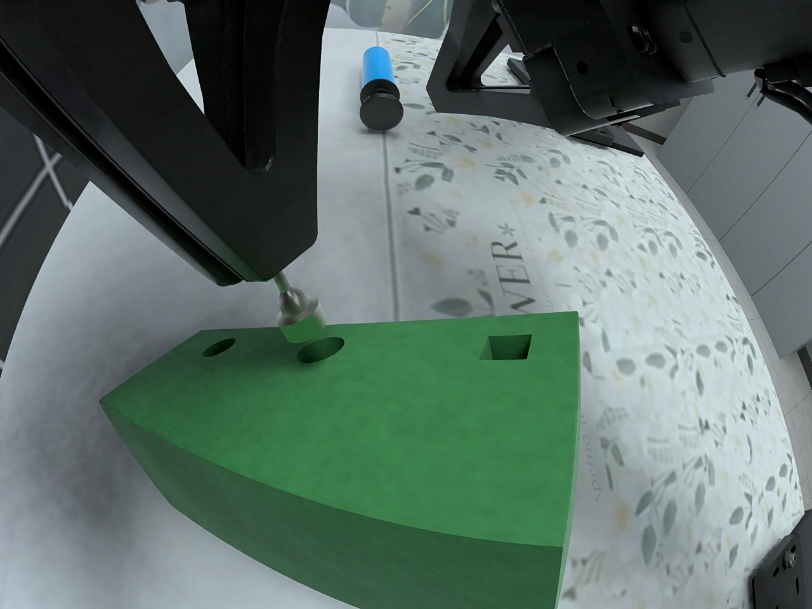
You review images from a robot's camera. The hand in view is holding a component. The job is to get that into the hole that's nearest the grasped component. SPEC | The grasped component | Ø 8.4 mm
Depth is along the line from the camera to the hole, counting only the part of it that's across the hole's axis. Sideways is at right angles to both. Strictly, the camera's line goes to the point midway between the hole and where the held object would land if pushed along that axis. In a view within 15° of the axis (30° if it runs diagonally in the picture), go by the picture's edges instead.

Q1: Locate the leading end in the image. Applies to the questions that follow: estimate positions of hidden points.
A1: [306, 327]
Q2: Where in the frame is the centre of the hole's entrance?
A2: [320, 349]
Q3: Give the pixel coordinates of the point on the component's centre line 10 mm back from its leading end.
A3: [281, 282]
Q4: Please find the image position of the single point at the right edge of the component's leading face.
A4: [326, 317]
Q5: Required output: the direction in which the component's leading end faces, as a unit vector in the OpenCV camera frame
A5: [0.29, 0.79, 0.54]
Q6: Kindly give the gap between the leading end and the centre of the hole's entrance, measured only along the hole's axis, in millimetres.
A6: 8.9 mm
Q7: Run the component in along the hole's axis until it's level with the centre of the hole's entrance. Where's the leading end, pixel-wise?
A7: [322, 368]
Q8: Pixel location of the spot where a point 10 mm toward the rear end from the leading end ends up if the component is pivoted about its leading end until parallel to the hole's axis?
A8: [287, 276]
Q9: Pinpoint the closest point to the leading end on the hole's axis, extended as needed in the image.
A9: [305, 312]
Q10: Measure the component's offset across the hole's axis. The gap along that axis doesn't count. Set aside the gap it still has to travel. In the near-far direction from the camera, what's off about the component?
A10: It's too near the camera.
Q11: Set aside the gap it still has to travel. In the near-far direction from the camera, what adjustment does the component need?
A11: Move it farther from the camera.
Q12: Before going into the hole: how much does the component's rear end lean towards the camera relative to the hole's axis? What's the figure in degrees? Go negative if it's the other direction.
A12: 11
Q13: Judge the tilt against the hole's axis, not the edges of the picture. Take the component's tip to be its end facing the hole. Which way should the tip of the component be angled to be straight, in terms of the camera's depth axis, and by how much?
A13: Toward the camera, 11°
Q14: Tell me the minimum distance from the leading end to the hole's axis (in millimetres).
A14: 9.5 mm
